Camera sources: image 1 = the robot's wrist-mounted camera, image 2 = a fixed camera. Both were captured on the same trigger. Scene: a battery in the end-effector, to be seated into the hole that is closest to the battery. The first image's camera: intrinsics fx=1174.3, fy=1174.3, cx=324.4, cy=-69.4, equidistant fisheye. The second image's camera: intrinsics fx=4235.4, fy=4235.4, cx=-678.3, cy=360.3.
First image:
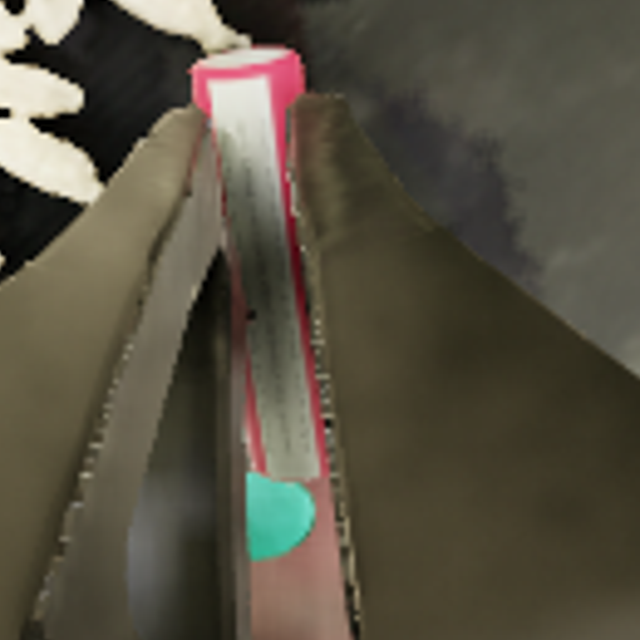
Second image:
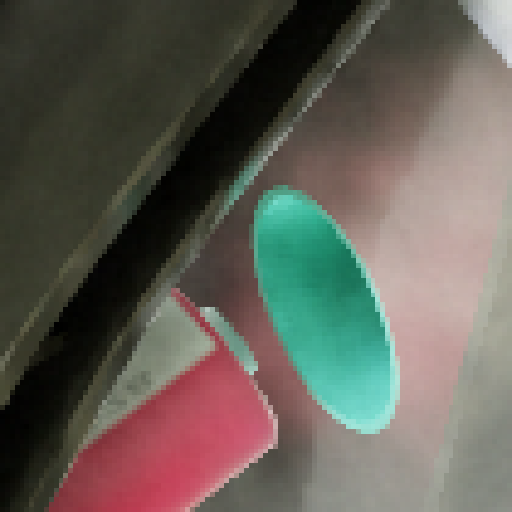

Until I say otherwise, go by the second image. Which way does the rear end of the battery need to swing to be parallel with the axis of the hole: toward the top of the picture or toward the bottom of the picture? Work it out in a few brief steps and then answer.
Leading end at [232, 337]
10 mm back along its center line: [61, 467]
If it were straight, that would be at [44, 415]
The difference has a component of 55.0 px toward the bottom of the picture
At about 21.66 px/mm, that's 55.0 / 21.66 = 2.5 mm
Its rear end leans asin(2.5 / 10) = 14° that way, so its leading end points toward the top of the picture
Answer: Up
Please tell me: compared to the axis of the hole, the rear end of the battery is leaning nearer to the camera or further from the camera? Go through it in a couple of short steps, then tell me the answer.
If it were straight, the battery would be seen about 67° from end-on
It's seen about 81° from end-on
Its rear end leans 81 - 67 = 14° further from the camera, so its leading end points nearer to the camera
Answer: Further
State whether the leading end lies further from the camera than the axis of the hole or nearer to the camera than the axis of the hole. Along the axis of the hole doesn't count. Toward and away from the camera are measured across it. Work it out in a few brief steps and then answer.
The second image: leading end at [232, 337], hole at [323, 310]
The first image: leading end at [302, 469], hole at [258, 515]
Let g be the gap along the axis, d the offset away from the second image's camera, and s the offset downward in the second image
s ≈ -0.4 mm
In the second image it looks 4.3 mm out along the axis: 0.91 g + 0.41 d = 4.3
In the first image it looks 5.4 mm across the axis (right is positive): 0.79 d - 0.61 s = 5.4
Solving: g = 1.8 mm, d = 6.5 mm
Answer: Further
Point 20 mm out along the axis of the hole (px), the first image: [233, 385]
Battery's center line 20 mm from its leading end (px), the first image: [277, 297]
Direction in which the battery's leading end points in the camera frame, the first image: [0.12, 0.99, 0.08]
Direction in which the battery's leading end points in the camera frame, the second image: [0.80, -0.61, -0.01]
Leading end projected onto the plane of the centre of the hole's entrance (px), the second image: [266, 323]
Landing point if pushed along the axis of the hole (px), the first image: [304, 480]
